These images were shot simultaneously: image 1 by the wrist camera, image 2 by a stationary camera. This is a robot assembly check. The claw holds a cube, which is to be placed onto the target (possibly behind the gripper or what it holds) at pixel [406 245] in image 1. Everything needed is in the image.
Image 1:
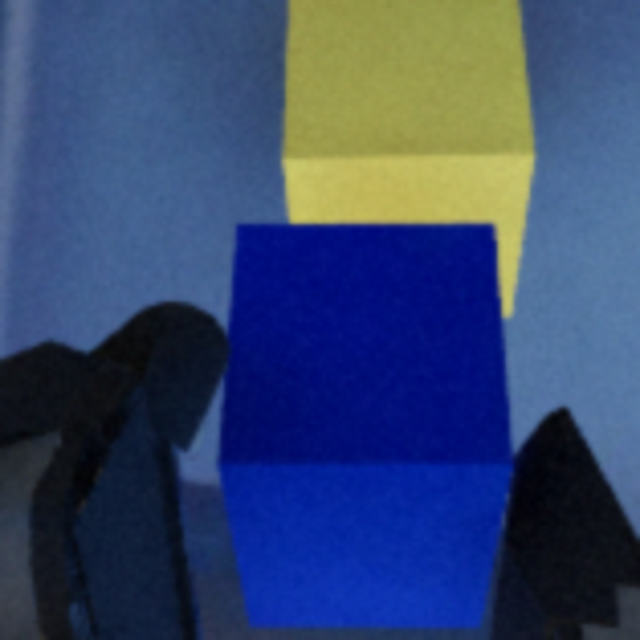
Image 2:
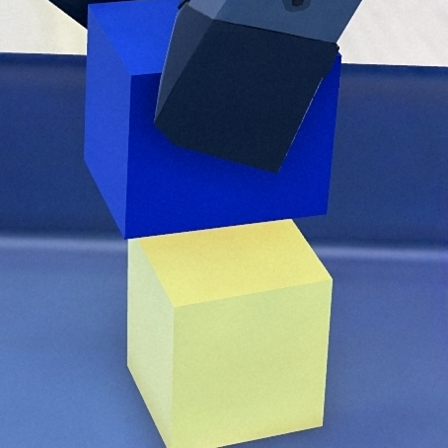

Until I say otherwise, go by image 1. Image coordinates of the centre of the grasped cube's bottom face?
(365, 331)

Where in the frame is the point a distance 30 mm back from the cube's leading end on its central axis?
(364, 555)

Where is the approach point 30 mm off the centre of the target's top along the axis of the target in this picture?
(409, 459)

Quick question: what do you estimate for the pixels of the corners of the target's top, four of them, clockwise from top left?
(281, 158), (537, 153), (511, 318), (298, 321)

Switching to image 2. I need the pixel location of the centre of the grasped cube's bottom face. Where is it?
(203, 186)

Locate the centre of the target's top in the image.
(227, 249)

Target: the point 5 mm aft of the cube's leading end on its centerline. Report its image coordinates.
(204, 161)

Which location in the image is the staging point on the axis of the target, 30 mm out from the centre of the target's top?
(233, 96)

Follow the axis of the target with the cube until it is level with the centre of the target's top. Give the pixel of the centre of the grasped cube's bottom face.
(201, 237)

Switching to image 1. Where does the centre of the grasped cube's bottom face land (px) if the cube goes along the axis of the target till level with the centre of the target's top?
(365, 263)

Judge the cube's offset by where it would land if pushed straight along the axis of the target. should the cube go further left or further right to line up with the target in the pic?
further right

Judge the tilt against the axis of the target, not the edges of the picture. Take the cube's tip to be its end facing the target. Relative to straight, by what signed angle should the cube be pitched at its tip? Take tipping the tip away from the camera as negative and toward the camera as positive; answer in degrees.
+2°

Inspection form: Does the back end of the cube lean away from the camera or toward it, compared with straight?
The back end leans 2° toward the camera.

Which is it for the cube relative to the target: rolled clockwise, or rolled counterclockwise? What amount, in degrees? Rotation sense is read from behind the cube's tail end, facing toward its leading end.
Clockwise, 1°

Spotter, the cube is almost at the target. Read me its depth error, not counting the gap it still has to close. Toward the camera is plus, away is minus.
-3.1 mm

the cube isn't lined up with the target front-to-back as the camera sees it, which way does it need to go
forward, toward the camera
